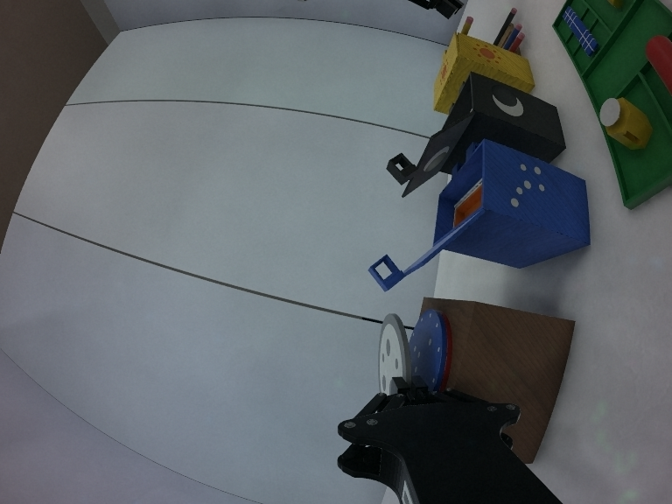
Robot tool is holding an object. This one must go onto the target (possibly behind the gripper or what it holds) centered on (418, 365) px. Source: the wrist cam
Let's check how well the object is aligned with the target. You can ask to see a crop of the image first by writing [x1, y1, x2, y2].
[260, 220, 510, 470]
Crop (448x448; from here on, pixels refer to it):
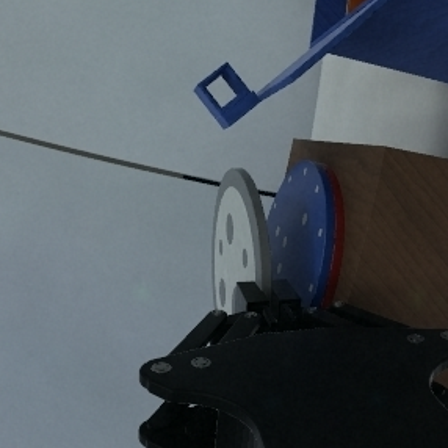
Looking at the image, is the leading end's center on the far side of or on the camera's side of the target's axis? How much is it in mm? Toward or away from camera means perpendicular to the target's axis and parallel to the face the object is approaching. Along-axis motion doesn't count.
Hard to tell from this view: somewhere between 4.0 mm to the camera's side and 6.0 mm to the far side. A closer look or another angle would help.
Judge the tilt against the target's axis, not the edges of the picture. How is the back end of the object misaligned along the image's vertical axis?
Tilted down
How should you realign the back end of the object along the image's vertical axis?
Tilt it up
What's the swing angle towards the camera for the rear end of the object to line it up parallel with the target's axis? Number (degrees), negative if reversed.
-0.9
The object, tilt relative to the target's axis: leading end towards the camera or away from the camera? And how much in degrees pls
Away, 0.9°
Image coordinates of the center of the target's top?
[283, 261]
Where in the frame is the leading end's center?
[240, 272]
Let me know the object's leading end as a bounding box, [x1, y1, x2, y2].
[219, 168, 272, 376]
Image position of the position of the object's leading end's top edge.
[237, 168]
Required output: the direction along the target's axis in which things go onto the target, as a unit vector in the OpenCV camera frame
[0.97, 0.22, -0.04]
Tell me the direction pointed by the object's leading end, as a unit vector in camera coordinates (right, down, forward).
[1.00, 0.01, 0.05]
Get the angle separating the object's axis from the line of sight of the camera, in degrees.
76.2°
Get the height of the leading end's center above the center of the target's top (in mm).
18.0 mm
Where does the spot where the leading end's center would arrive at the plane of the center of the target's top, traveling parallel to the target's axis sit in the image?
[279, 279]
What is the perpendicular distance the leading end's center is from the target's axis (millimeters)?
8.0 mm
